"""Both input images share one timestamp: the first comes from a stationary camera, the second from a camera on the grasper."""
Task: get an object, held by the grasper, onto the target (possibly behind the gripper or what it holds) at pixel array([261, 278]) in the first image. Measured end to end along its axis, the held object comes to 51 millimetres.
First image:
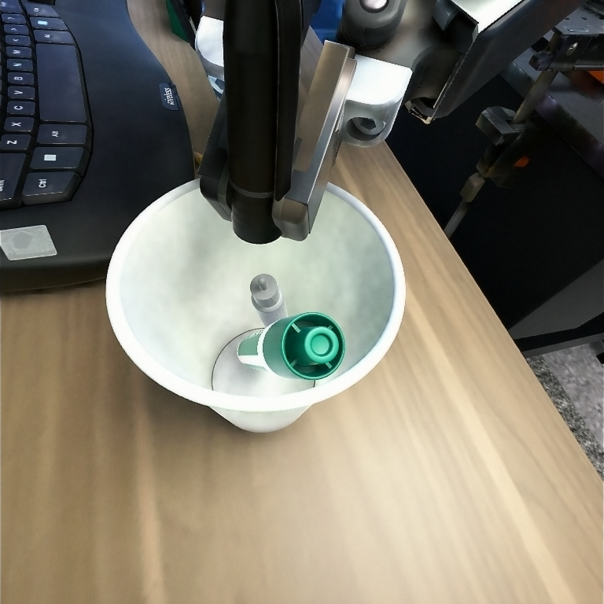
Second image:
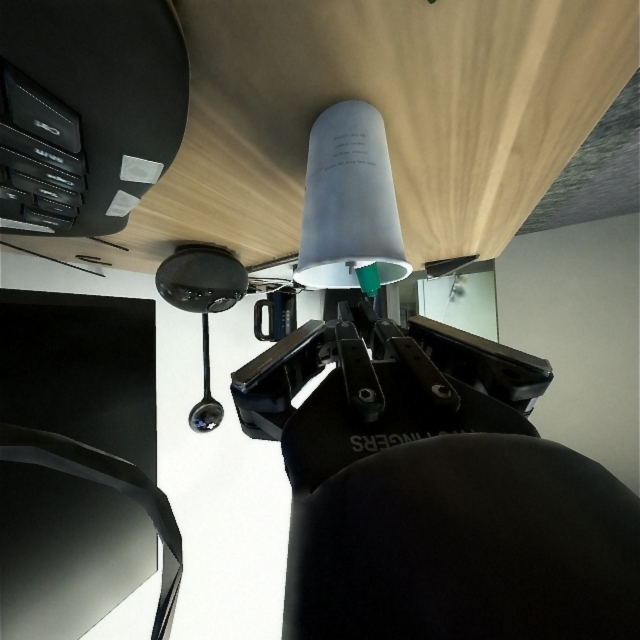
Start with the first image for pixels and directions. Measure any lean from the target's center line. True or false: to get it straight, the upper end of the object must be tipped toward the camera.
True
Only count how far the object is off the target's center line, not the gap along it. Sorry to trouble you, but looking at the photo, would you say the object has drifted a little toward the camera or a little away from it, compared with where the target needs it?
toward
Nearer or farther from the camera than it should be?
nearer
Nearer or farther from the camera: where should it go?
farther
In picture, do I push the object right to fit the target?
Yes
